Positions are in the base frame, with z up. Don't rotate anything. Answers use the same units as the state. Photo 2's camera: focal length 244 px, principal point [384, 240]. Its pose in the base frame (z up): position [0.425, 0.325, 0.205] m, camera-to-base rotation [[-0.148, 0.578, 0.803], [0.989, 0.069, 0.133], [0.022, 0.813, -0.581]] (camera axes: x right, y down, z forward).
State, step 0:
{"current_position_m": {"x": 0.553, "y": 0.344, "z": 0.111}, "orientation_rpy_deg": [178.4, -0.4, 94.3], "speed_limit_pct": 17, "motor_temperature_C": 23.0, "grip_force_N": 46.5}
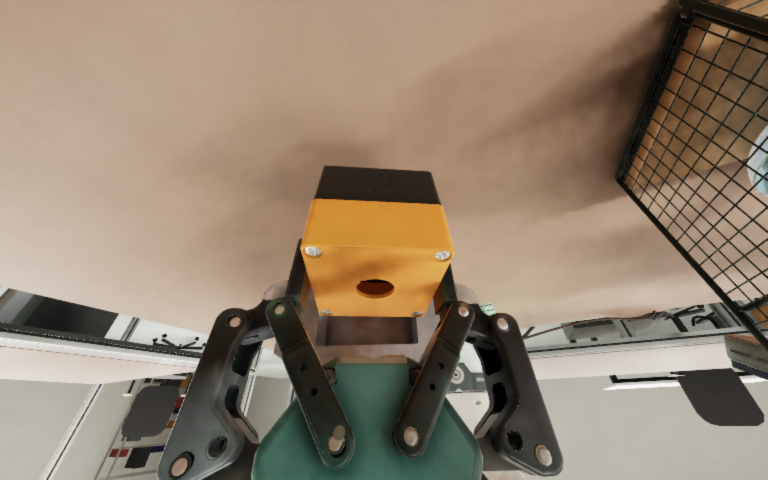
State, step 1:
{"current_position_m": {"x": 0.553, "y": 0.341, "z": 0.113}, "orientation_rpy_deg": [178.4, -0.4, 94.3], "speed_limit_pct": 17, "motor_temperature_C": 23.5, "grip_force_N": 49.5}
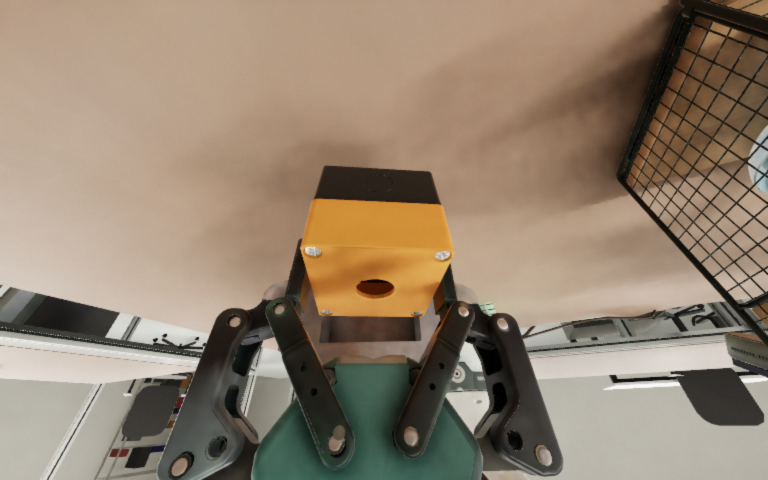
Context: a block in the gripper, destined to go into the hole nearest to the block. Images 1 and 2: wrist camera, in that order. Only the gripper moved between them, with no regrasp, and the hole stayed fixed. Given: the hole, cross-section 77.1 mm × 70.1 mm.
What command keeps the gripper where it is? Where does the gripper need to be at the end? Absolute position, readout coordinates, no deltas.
{"x": 0.553, "y": 0.341, "z": 0.113}

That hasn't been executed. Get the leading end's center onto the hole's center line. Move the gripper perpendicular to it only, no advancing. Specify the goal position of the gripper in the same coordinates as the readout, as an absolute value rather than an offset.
{"x": 0.553, "y": 0.339, "z": 0.120}

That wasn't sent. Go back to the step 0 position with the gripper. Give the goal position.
{"x": 0.553, "y": 0.344, "z": 0.111}

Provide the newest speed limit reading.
17%
